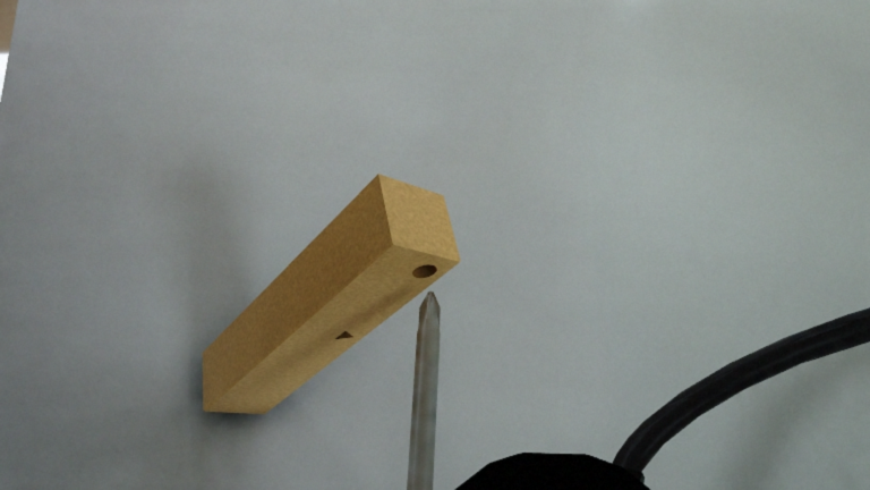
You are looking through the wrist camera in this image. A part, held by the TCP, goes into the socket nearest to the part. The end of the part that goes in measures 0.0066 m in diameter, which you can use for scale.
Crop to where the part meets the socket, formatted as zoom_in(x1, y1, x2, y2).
zoom_in(350, 240, 500, 390)
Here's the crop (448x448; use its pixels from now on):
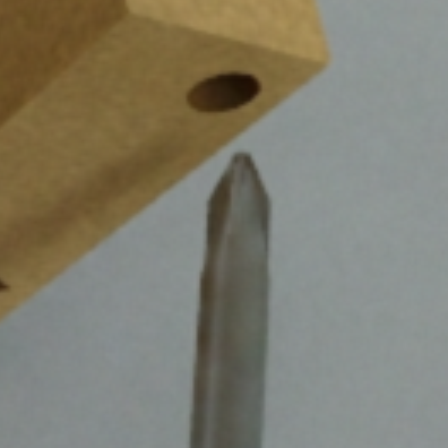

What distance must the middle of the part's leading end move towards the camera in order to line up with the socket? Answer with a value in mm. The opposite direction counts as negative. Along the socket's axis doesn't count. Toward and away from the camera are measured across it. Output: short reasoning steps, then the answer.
Leading end at (242, 155), socket at (223, 93)
Gap along the axis ≈ 6.2 mm
Pushed straight in, it lands at (229, 101)
Its miss has a component of 9.8 px further from the camera
Scale that way ≈ 4.91 px/mm
Offset = 9.8 / 4.91 = 2.0 mm
Answer: 2.0

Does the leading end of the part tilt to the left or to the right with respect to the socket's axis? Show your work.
Leading end at (242, 155)
20 mm back along its center line: (231, 349)
If it were straight, that would be at (285, 343)
The difference has a component of 54.2 px to the left
At about 10.82 px/mm, that's 54.2 / 10.82 = 5.0 mm
Its rear end leans asin(5.0 / 20) = 14° that way, so its leading end points to the right
Answer: right

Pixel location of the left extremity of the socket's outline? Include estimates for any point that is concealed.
(186, 101)

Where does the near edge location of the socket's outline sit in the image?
(219, 74)

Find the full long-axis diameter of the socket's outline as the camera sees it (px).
76 px

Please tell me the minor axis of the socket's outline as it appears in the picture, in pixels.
37 px

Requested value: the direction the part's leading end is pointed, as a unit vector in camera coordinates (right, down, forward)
[0.05, -0.86, 0.50]

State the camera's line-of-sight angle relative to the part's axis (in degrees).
64°

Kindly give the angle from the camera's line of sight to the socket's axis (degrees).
61°

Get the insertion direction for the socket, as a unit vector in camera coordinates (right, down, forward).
[-0.20, -0.83, 0.52]

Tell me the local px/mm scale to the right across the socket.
10.2

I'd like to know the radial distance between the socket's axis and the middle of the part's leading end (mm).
2.0 mm
